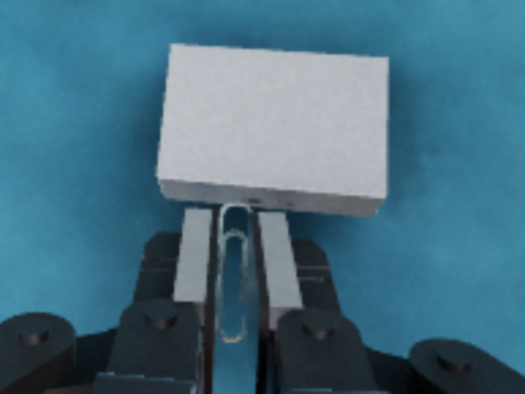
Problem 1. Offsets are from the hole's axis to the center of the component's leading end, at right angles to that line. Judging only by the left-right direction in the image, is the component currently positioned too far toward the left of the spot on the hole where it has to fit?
Yes

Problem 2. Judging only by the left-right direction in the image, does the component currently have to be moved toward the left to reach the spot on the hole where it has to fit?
No

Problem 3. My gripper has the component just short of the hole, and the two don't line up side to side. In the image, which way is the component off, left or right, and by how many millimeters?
Left, 6.3 mm
